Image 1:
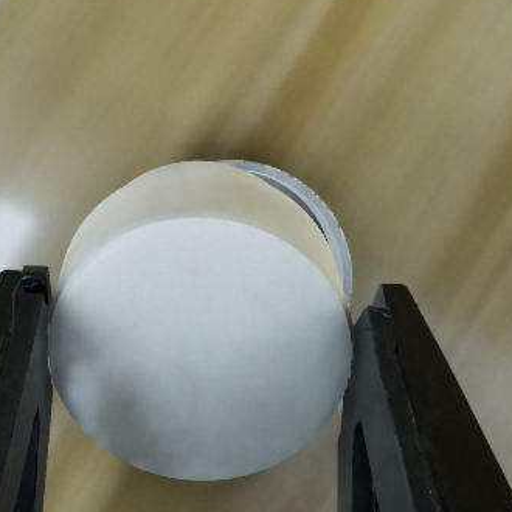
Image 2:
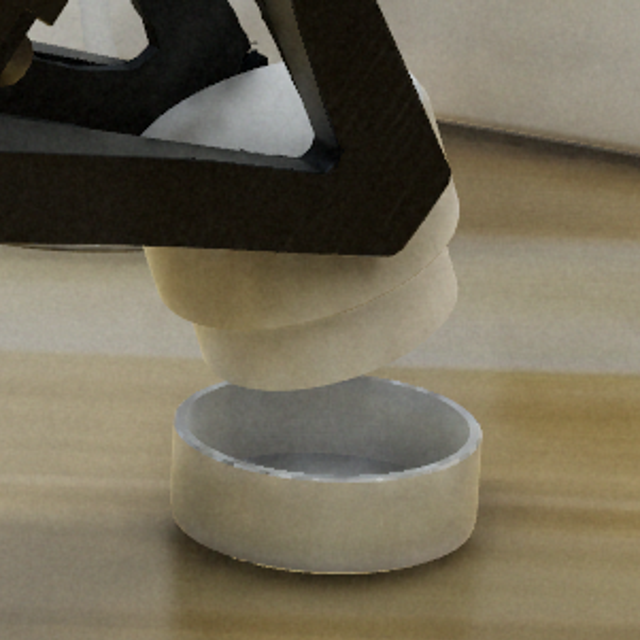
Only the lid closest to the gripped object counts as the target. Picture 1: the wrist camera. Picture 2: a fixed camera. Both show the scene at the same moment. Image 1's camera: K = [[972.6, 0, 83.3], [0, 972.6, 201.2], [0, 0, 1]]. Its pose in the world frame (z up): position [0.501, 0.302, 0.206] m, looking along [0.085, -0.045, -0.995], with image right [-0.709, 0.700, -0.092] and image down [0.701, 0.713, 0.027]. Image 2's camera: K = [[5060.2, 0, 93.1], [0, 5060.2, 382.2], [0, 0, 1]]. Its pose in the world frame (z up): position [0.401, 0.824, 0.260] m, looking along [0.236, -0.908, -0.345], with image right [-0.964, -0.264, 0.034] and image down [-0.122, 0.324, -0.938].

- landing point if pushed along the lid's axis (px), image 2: (324, 404)
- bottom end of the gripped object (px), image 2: (329, 318)
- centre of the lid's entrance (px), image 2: (327, 423)
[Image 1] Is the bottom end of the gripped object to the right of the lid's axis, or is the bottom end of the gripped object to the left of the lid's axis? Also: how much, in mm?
left, 5.1 mm
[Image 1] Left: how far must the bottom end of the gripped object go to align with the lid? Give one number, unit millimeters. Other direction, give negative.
-5.1
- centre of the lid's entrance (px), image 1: (231, 278)
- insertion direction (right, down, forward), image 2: [-0.03, 0.94, 0.34]
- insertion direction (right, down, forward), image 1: [0.09, -0.03, 1.00]
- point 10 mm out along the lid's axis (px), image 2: (332, 337)
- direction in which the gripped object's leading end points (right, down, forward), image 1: [0.11, -0.37, 0.92]
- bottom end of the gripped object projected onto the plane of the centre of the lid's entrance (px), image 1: (195, 257)
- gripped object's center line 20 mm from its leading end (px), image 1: (197, 340)
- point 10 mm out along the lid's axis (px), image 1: (236, 286)
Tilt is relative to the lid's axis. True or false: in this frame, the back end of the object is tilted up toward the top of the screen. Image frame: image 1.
False
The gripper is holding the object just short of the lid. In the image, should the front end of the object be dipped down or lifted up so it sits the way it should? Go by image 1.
down
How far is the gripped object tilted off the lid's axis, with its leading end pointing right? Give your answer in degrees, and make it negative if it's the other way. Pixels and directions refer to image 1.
+1
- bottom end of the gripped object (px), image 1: (197, 264)
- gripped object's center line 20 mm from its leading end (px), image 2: (281, 161)
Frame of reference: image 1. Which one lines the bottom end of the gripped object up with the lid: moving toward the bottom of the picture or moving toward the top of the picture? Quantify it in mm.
down, 2.9 mm
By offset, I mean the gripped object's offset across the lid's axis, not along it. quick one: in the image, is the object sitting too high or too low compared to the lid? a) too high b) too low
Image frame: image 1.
a
